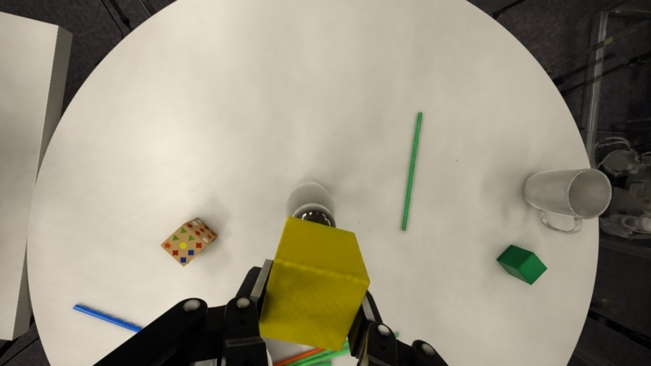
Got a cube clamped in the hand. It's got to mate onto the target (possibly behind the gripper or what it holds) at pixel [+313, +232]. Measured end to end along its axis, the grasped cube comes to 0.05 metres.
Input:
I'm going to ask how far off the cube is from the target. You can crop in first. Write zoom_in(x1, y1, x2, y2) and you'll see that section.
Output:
zoom_in(260, 190, 420, 350)
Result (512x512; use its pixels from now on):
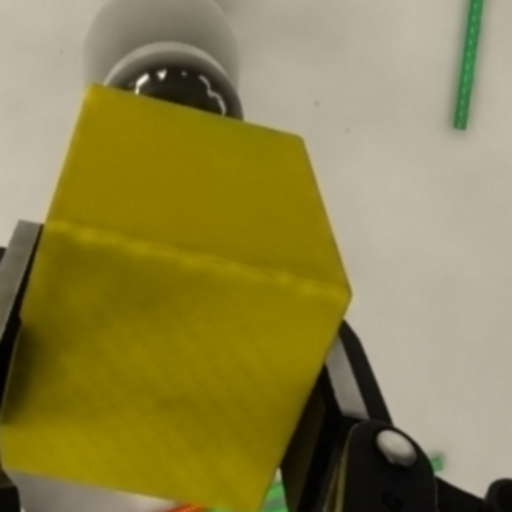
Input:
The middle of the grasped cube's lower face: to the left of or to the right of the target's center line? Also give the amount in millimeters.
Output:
left, 2.3 mm
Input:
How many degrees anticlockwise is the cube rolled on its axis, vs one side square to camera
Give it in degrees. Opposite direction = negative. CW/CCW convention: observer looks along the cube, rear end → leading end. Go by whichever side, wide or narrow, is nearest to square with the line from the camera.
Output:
-14
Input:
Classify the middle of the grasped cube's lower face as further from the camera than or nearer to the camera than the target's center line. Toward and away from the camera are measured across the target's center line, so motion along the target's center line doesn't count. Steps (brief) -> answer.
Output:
Leading end at (168, 200), target at (170, 134)
Gap along the axis ≈ 30.1 mm
Pushed straight on, it lands at (164, 159)
Its miss has a component of 24.1 px further from the camera
Scale that way ≈ 3.6 px/mm
Offset = 24.1 / 3.6 = 6.7 mm
Final answer: further
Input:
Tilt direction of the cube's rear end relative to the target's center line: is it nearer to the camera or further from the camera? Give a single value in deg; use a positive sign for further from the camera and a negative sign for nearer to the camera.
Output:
13
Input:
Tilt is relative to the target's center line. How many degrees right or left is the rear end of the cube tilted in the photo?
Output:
5° left.
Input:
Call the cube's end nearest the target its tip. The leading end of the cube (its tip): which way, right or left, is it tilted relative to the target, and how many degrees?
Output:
Right, 5°
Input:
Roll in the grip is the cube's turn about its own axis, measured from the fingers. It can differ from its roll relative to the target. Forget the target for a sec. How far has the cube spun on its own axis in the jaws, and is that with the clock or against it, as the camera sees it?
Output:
2 degrees with the clock
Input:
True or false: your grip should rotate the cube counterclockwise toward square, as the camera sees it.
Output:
True
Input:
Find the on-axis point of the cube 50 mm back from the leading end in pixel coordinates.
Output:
(160, 382)
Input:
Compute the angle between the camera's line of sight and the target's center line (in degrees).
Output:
16 degrees
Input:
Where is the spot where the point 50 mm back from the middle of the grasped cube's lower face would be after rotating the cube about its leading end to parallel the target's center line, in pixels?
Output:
(179, 317)
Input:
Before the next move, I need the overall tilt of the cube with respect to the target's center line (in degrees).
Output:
14 degrees
